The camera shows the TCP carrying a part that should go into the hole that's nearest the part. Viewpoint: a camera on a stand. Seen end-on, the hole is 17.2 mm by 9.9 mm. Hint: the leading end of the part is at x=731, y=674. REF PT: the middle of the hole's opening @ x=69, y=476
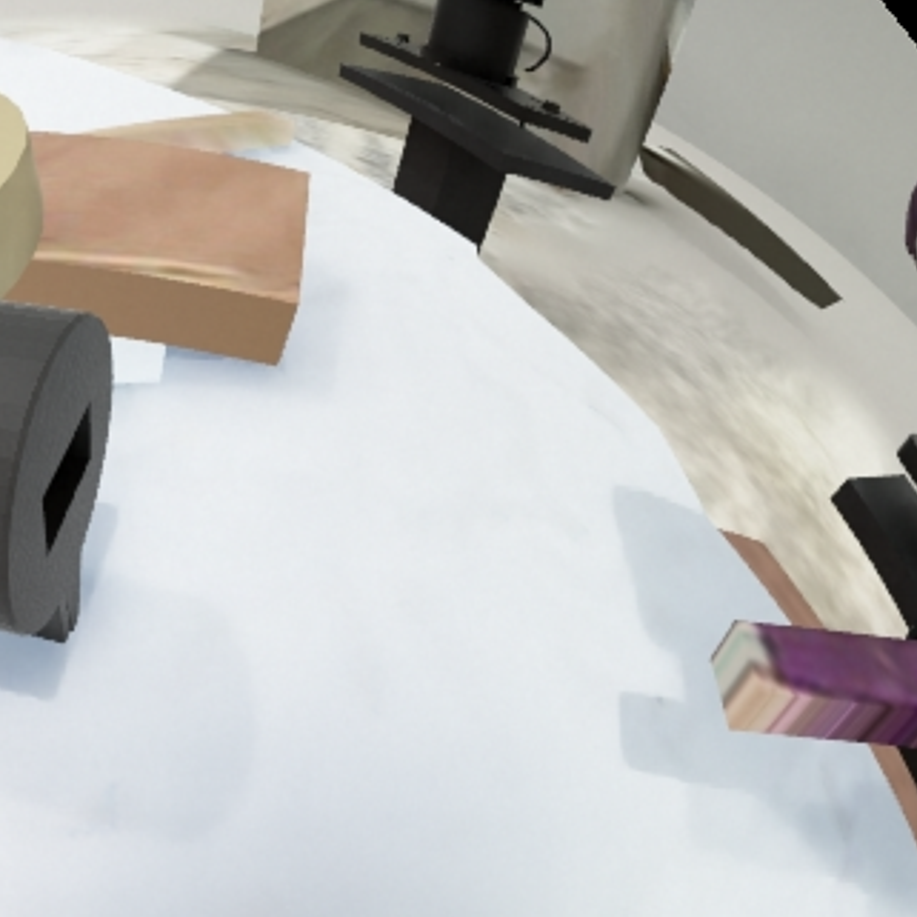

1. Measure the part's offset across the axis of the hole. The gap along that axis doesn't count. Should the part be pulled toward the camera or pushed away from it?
pulled
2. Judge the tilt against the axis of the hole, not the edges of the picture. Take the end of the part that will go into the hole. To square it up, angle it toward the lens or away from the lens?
Toward the lens
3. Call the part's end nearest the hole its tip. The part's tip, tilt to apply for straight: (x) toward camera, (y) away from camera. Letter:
x
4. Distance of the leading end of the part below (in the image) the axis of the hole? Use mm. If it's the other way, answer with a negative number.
2
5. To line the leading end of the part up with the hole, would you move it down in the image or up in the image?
Up
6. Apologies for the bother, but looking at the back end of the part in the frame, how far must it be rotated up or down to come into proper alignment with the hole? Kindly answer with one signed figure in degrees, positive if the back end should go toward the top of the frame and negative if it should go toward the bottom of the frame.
-9.2°
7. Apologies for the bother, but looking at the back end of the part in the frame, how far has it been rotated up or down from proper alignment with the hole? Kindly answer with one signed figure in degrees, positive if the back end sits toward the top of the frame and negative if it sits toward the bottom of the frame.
+9.2°
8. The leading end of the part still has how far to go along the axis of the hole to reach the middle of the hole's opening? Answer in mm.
99 mm
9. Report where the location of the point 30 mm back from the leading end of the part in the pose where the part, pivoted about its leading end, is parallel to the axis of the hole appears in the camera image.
x=830, y=709
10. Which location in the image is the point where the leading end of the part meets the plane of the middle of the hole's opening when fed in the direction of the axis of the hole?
x=69, y=494
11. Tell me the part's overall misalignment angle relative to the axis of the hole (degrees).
12.2°
